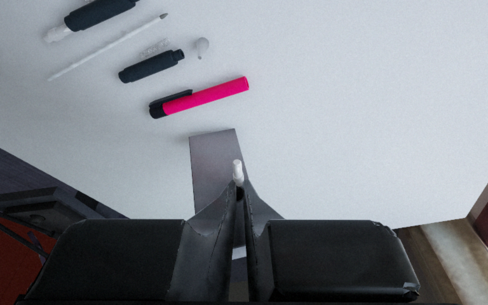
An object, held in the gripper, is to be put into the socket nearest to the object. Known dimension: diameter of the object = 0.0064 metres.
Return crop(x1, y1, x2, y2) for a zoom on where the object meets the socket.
crop(190, 140, 290, 240)
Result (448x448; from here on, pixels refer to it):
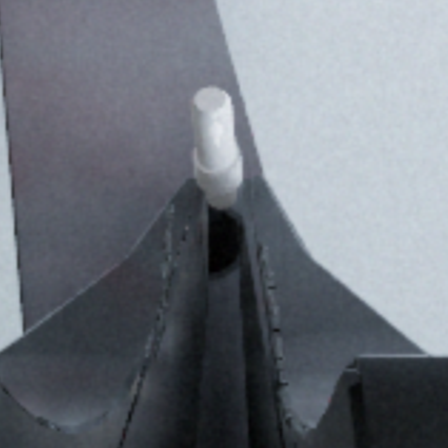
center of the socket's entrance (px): [205, 240]
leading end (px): [221, 195]
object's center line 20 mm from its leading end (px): [211, 108]
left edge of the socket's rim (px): [167, 246]
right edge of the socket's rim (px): [243, 235]
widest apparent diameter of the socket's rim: 76 px
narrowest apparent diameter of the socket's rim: 64 px
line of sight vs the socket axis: 31.4 deg
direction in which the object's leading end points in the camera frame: [0.05, 0.65, 0.76]
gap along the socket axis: 0.016 m
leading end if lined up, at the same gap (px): [197, 183]
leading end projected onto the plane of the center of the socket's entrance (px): [228, 253]
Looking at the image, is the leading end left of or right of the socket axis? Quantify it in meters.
right, 0.003 m
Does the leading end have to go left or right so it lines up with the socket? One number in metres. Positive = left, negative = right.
0.003
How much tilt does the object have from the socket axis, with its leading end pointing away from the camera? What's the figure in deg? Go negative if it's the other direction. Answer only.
0.3
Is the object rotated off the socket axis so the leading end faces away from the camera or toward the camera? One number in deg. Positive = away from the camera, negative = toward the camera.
0.3
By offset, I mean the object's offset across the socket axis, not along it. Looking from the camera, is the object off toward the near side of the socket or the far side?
Near side
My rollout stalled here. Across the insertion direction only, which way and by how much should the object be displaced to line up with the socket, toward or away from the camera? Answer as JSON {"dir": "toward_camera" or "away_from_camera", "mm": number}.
{"dir": "away_from_camera", "mm": 3}
